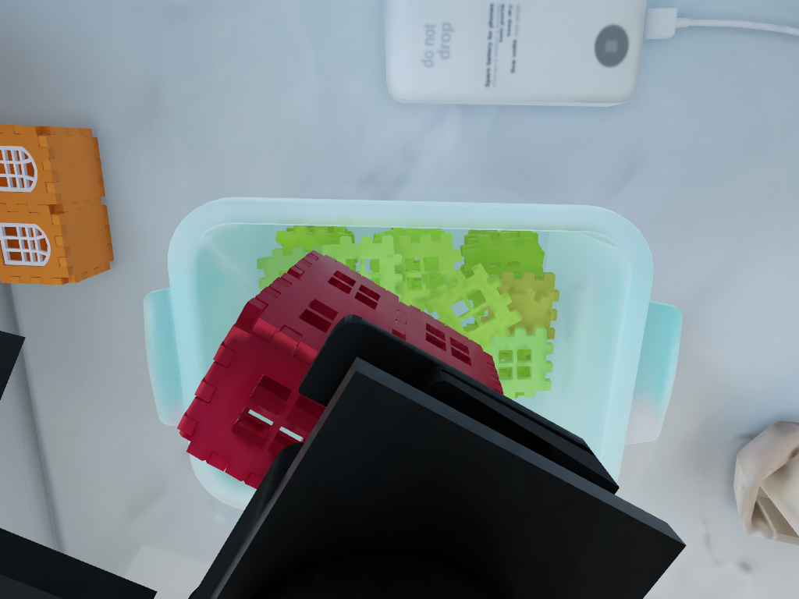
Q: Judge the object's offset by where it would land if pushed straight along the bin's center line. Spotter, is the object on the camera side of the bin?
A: Yes
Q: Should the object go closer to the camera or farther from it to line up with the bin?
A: Farther
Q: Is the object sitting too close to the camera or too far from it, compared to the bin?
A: Too close
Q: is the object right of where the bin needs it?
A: no
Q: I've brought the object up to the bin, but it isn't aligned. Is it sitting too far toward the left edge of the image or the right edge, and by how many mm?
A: The left edge, 15.7 mm
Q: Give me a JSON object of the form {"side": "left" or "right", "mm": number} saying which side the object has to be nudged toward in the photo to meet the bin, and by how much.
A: {"side": "right", "mm": 15.7}
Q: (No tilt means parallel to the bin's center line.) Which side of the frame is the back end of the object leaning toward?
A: Left
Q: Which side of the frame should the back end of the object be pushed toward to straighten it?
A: Right
